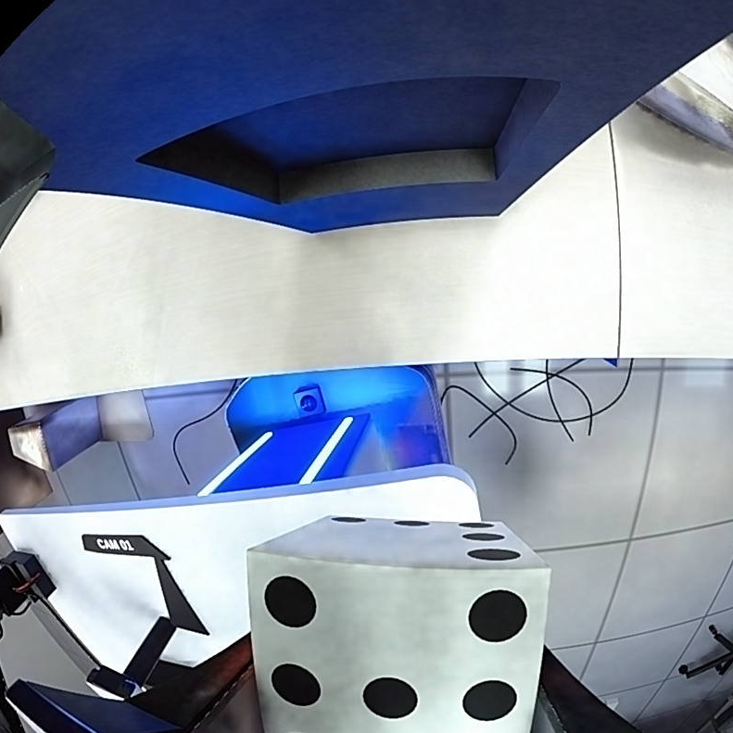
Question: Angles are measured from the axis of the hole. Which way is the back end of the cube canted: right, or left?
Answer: It's canted left.
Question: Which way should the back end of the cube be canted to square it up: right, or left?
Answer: It should be canted right.
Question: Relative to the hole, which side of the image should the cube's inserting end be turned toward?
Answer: Left
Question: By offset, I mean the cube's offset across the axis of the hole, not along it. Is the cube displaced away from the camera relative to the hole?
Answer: No
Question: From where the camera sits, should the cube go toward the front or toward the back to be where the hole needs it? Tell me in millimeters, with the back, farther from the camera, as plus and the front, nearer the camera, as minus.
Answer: +4.4 mm
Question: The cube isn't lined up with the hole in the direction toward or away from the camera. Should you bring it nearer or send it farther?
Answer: Farther
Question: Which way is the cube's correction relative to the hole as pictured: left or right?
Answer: Left
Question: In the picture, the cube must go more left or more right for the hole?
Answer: More left
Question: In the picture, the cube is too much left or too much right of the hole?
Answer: Too much right
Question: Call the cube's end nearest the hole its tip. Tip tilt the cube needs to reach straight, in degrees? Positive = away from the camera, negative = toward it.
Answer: -28°
